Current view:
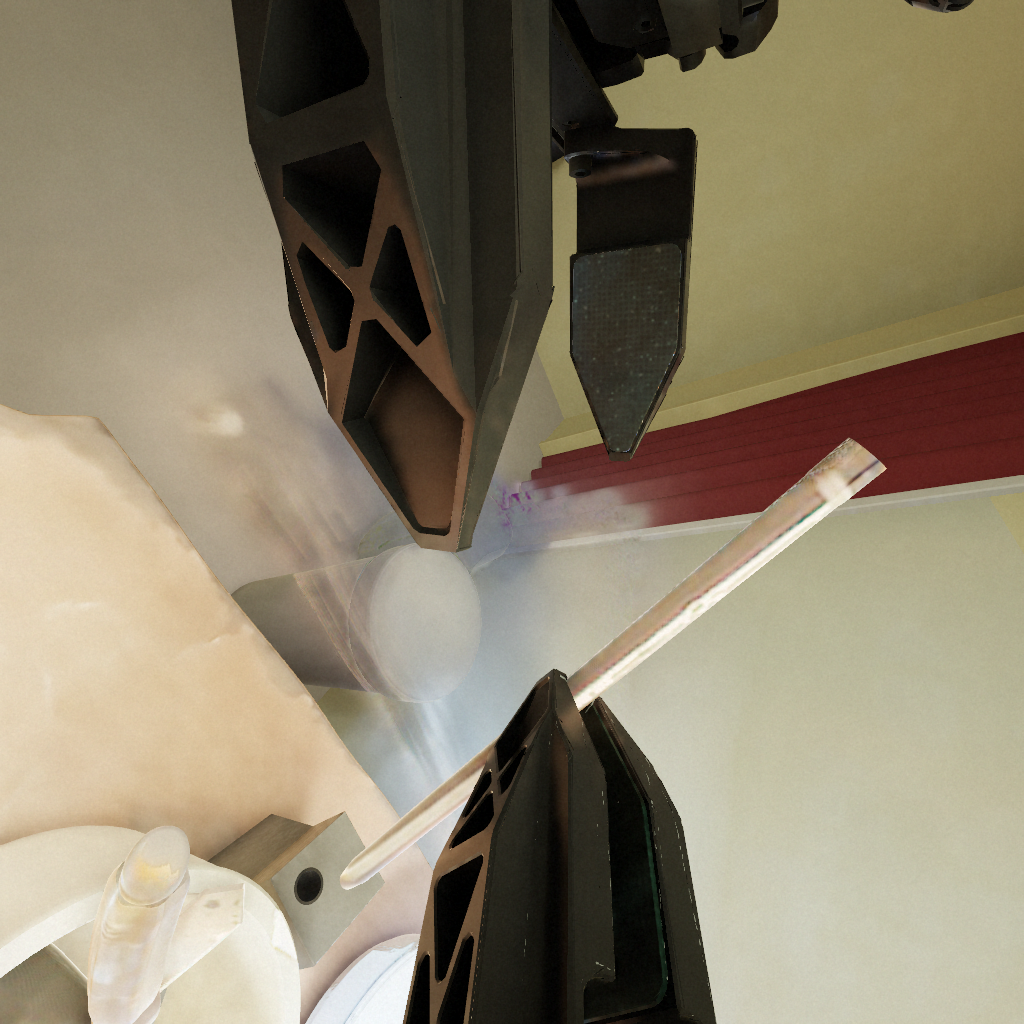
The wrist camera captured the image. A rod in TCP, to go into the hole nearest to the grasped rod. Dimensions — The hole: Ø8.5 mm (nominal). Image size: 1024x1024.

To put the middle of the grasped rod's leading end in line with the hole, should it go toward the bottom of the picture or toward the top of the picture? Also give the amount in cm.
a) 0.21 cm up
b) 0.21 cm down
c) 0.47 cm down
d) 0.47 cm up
a
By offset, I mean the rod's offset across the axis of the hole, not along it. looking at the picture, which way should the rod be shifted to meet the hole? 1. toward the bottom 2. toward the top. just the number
2
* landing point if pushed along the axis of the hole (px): [294, 898]
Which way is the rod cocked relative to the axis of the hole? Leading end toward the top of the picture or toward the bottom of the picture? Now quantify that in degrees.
down, 10°
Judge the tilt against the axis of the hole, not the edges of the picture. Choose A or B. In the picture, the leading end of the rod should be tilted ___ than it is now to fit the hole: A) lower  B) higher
B
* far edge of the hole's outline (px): [321, 881]
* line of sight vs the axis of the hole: 28°
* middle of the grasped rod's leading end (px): [347, 879]
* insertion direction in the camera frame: [-0.69, 0.54, 0.48]
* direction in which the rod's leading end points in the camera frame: [-0.61, 0.68, 0.40]
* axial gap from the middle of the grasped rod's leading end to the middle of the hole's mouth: 3.19 cm
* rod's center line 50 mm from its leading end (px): [441, 802]
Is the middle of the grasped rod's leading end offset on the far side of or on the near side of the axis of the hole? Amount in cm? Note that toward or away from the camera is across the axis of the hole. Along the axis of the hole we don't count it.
near side, 0.52 cm
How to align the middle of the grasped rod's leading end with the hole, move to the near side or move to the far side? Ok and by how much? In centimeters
far side, 0.52 cm
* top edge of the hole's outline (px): [307, 870]
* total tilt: 11°
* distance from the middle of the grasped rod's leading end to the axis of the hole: 0.56 cm
